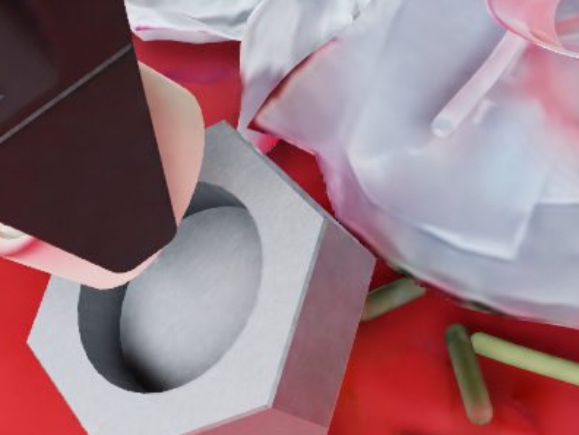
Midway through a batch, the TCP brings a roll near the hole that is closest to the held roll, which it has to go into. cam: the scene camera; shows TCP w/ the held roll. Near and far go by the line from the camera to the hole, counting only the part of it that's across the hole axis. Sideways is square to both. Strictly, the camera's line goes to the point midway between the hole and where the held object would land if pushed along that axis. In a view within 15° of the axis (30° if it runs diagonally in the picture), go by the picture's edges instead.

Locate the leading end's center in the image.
(136, 186)

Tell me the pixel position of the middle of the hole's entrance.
(166, 283)

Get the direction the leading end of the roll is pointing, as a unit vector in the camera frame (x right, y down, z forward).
[0.61, 0.27, 0.75]

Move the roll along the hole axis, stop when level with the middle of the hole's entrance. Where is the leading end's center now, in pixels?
(160, 202)

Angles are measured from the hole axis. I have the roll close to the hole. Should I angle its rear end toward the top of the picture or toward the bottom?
Top

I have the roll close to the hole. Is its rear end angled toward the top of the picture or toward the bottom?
Bottom

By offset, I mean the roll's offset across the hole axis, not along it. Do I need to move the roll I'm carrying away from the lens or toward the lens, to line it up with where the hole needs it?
I need to move it toward the lens.

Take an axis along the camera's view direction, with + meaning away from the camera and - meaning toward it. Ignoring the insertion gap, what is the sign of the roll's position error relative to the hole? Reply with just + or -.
+

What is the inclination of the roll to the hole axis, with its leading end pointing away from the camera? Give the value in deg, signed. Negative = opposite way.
-13

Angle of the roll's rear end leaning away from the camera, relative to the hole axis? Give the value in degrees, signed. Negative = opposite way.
13

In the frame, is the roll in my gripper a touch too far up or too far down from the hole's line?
up
